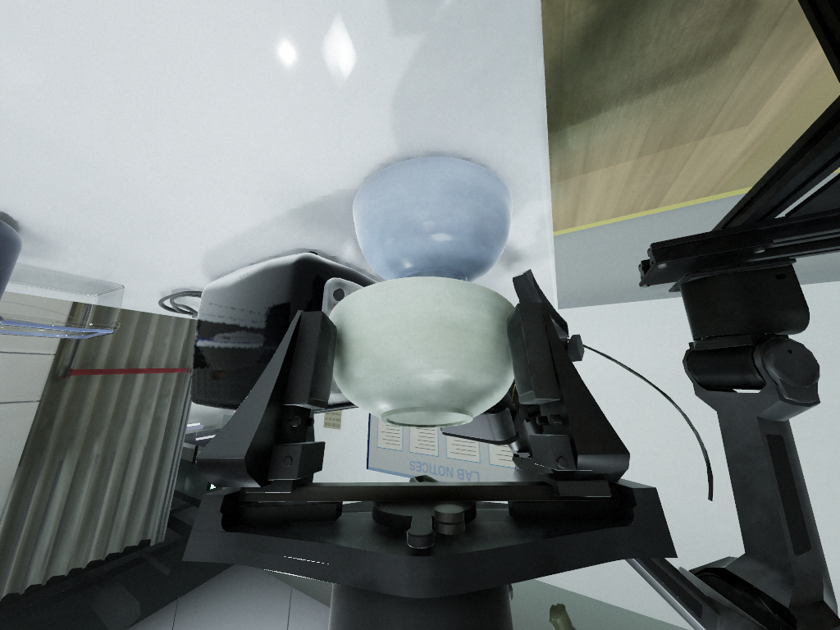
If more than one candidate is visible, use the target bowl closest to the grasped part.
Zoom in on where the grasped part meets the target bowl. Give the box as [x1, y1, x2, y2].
[330, 190, 630, 490]
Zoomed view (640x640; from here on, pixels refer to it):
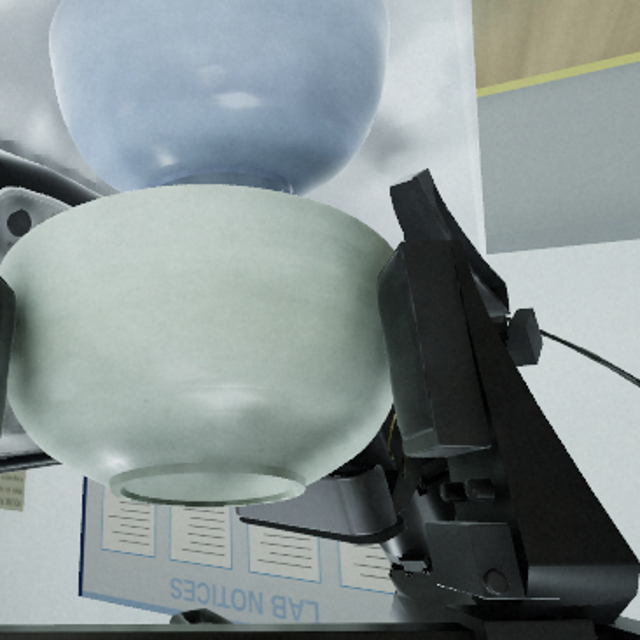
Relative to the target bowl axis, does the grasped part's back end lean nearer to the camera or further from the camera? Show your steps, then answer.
If it were straight, the grasped part would be seen about 82° from end-on
It's seen about 62° from end-on
Its back end leans 82 - 62 = 20° nearer to the camera, so its leading end points further from the camera
Final answer: Nearer
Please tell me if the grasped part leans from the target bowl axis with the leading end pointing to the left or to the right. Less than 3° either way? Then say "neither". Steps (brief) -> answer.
Leading end at (201, 312)
50 mm back along its center line: (203, 467)
If it were straight, that would be at (202, 470)
The difference has a component of 2.6 px to the right
At about 3.33 px/mm, that's 2.6 / 3.33 = 0.8 mm
Its back end leans asin(0.8 / 50) = 1° that way, so its leading end points to the left
Final answer: neither
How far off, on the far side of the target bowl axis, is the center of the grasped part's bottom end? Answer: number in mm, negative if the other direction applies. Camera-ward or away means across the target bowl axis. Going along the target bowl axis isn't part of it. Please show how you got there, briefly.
Leading end at (201, 312), target bowl at (220, 200)
Gap along the axis ≈ 44.9 mm
Pushed straight on, it lands at (200, 186)
Its miss has a component of 14.2 px nearer to the camera
Scale that way ≈ 0.98 px/mm
Offset = 14.2 / 0.98 = 14.5 mm
Final answer: -14.5
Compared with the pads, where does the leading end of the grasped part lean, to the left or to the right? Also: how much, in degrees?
0°
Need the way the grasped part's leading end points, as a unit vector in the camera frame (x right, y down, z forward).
[-0.01, -0.84, 0.54]
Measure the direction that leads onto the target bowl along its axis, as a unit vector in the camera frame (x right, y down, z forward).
[0.00, -0.97, 0.23]
